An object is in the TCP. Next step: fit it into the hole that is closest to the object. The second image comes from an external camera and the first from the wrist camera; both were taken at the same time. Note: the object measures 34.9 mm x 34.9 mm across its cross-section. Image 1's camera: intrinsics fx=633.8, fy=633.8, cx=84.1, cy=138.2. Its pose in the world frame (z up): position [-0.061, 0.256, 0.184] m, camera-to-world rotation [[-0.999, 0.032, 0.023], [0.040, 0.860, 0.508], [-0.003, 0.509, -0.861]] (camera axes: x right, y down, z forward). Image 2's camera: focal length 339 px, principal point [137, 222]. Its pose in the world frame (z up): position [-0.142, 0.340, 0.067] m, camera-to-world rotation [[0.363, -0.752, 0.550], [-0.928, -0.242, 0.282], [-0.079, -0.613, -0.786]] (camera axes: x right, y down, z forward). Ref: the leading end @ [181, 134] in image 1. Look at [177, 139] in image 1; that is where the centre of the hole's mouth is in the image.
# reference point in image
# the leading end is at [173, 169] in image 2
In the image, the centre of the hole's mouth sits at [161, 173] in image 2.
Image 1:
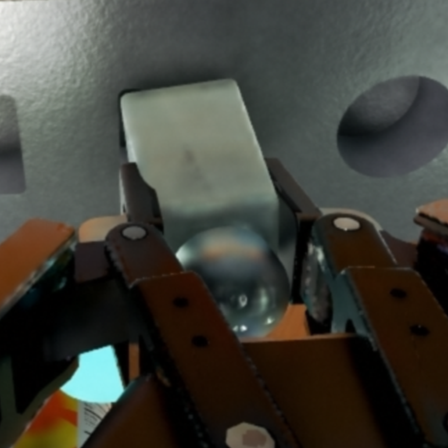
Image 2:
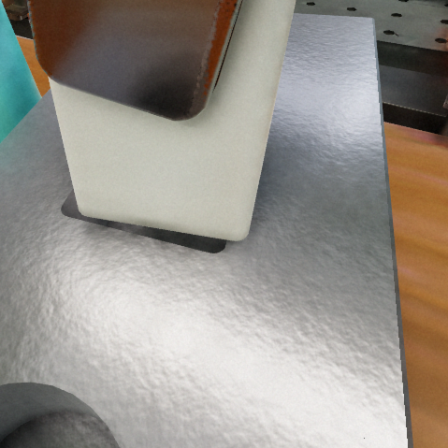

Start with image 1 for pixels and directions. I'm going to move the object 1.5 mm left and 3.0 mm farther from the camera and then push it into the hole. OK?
No. Roll the object 5.5° clockwise, as seen from its tail end. Then make that move, and guide it straight in.
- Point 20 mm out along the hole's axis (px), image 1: [186, 174]
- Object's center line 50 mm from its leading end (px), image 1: [212, 236]
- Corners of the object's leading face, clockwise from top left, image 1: [119, 92], [235, 75], [239, 172], [132, 187]
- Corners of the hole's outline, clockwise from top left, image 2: [119, 117], [253, 138], [222, 256], [56, 213]
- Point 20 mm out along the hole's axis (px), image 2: [158, 98]
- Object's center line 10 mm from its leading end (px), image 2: [173, 134]
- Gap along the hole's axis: 2.7 mm
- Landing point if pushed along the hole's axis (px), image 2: [173, 178]
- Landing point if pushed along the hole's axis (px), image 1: [180, 130]
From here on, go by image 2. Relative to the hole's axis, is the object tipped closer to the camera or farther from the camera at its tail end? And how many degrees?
Closer, 1.4°
